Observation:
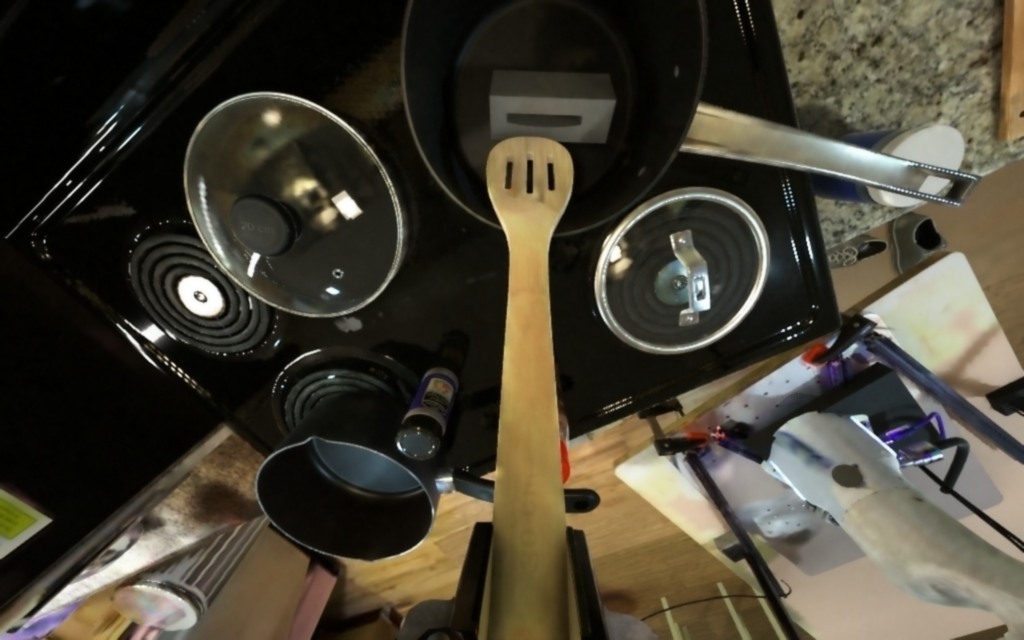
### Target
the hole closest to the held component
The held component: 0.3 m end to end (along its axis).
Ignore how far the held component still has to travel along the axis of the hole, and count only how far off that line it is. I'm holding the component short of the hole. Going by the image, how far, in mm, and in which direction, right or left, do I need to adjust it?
10.0 mm, right
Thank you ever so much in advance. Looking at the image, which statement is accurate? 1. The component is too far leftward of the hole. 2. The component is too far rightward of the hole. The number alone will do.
1
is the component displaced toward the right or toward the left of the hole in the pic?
toward the left
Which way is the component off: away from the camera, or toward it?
away
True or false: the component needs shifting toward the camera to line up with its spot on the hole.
True
